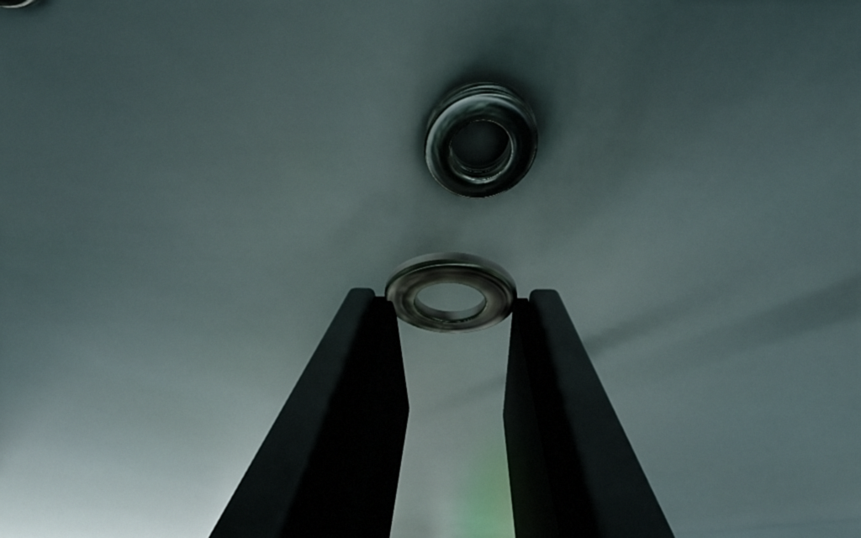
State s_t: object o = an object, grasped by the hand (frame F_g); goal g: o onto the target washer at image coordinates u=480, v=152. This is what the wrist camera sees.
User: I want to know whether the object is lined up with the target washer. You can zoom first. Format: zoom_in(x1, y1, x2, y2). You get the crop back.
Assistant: zoom_in(250, 60, 620, 430)
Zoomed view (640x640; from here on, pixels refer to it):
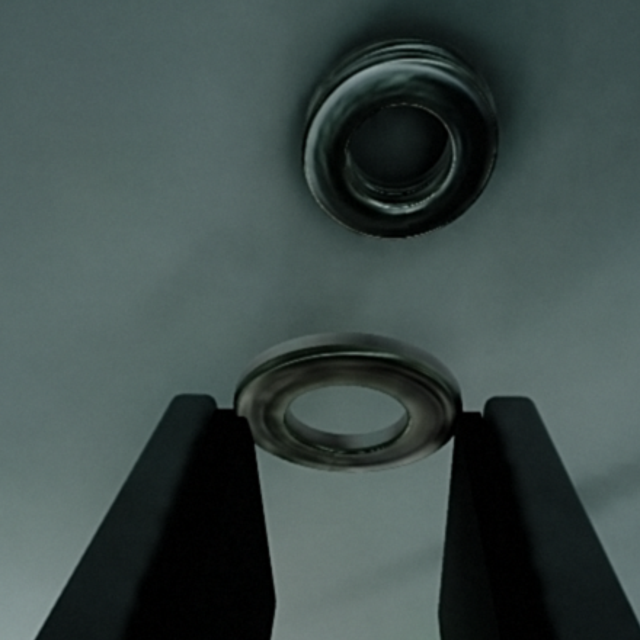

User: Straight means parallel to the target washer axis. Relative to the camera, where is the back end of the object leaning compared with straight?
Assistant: Away from the camera

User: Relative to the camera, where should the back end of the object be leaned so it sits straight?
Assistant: Toward the camera

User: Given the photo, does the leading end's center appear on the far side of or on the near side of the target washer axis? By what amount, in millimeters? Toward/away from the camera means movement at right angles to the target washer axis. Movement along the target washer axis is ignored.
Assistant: 11.2 mm to the far side
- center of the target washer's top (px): (399, 159)
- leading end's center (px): (346, 402)
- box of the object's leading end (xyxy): [236, 330, 460, 456]
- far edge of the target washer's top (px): (399, 242)
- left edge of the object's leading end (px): (238, 404)
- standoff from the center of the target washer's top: 22.3 mm
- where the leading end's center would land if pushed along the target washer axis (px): (347, 255)
